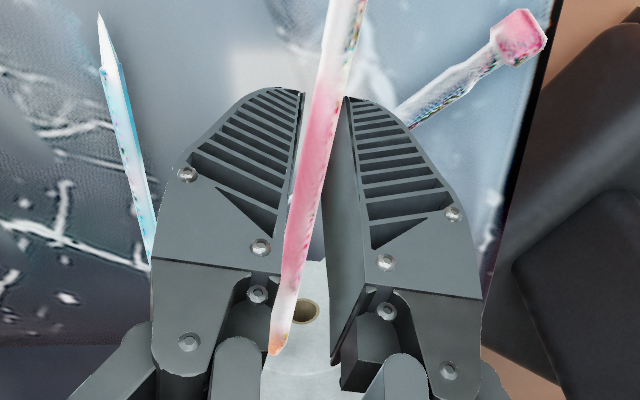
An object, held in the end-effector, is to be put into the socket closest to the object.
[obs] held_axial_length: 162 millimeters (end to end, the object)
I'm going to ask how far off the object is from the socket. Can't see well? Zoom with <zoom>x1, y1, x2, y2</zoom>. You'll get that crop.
<zoom>180, 250, 330, 400</zoom>
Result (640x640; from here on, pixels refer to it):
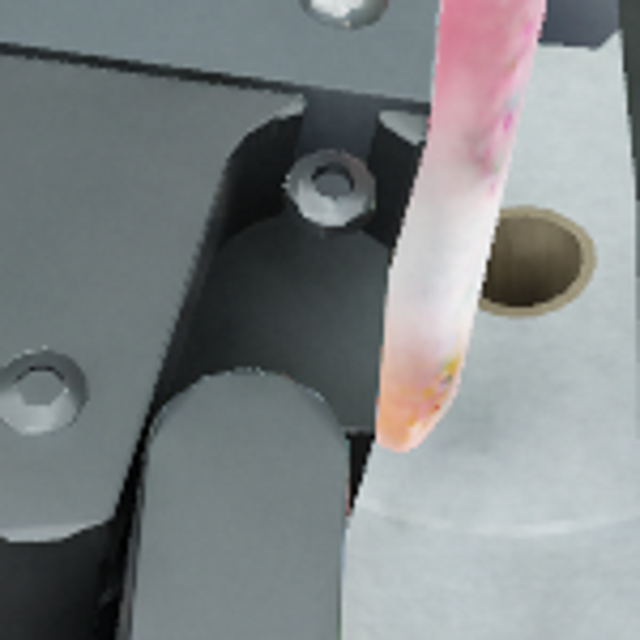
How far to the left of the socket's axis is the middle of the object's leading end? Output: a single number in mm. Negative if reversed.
10.4
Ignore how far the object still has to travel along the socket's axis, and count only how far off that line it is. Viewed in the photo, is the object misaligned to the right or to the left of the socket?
Left
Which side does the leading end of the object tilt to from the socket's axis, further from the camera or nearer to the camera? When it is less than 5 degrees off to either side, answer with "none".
nearer
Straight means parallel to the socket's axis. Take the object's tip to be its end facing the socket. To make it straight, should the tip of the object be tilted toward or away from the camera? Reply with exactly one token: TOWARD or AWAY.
AWAY
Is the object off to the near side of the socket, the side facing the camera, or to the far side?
near
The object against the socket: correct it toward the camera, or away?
away
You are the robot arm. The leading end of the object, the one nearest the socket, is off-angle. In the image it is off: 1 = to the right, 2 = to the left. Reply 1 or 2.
2
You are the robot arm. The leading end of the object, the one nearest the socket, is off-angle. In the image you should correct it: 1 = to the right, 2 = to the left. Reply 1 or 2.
1
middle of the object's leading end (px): (396,430)
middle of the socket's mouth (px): (521,259)
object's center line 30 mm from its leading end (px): (464,111)
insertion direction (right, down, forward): [0.00, 0.80, 0.60]
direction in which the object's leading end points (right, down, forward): [-0.19, 0.85, 0.49]
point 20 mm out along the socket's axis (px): (516,82)
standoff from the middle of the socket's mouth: 4.8 mm
